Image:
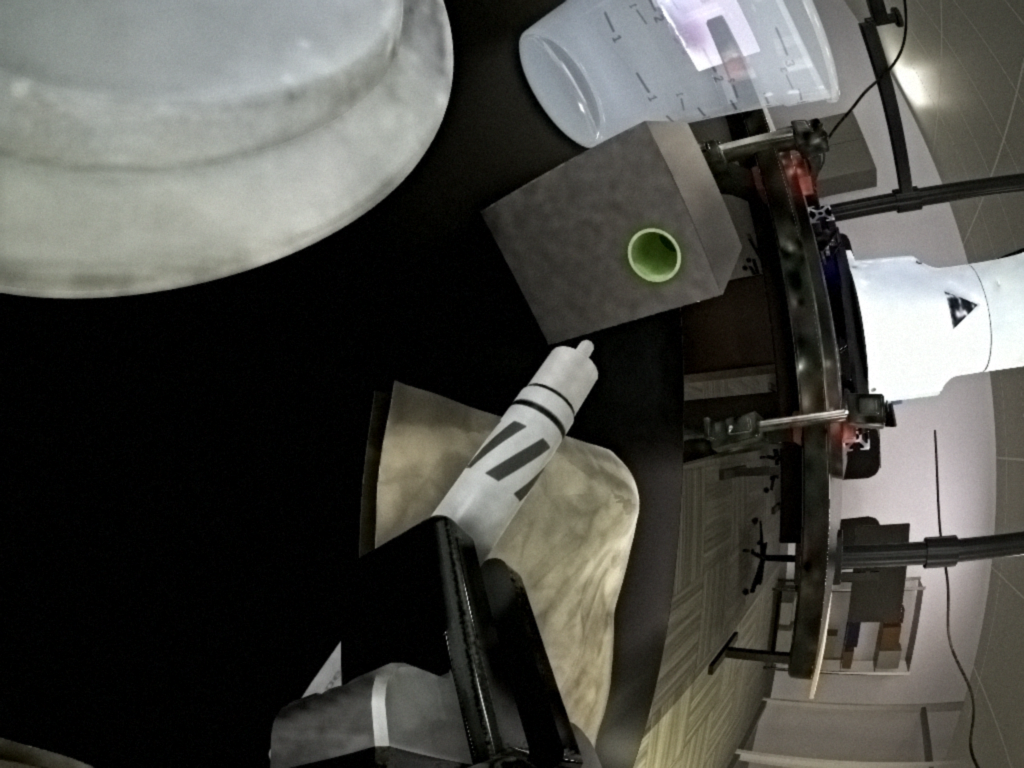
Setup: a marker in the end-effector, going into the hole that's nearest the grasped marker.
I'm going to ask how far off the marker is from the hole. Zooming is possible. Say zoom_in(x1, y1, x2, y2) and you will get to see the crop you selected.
zoom_in(410, 130, 840, 560)
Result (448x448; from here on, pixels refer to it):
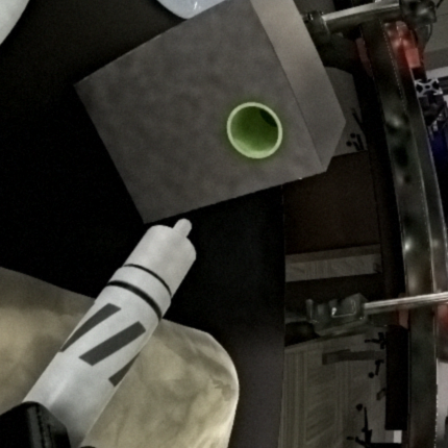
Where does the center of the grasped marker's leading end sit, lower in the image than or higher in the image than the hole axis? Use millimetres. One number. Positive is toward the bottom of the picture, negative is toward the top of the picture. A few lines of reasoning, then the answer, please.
Leading end at (187, 221), hole at (254, 130)
Gap along the axis ≈ 31.1 mm
Pushed straight in, it lands at (234, 170)
Its miss has a component of 43.4 px toward the bottom of the picture
Scale that way ≈ 3.68 px/mm
Offset = 43.4 / 3.68 = 11.8 mm
So: 11.8
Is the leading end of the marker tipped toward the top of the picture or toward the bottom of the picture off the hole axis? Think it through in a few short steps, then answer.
Leading end at (187, 221)
30 mm back along its center line: (111, 336)
If it were straight, that would be at (110, 301)
The difference has a component of 41.3 px toward the bottom of the picture
At about 4.41 px/mm, that's 41.3 / 4.41 = 9.4 mm
Its tail end leans asin(9.4 / 30) = 18° that way, so its leading end points toward the top of the picture
So: Up
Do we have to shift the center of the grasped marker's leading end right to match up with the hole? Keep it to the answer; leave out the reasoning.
Yes
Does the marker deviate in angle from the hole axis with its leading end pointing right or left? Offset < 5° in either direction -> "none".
none
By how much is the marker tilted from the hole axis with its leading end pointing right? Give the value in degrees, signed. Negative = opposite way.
1
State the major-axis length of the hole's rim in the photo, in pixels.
51 px
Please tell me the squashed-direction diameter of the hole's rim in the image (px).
45 px
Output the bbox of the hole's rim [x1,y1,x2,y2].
[230, 106, 278, 154]
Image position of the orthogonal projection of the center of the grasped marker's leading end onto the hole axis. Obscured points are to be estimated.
(209, 173)
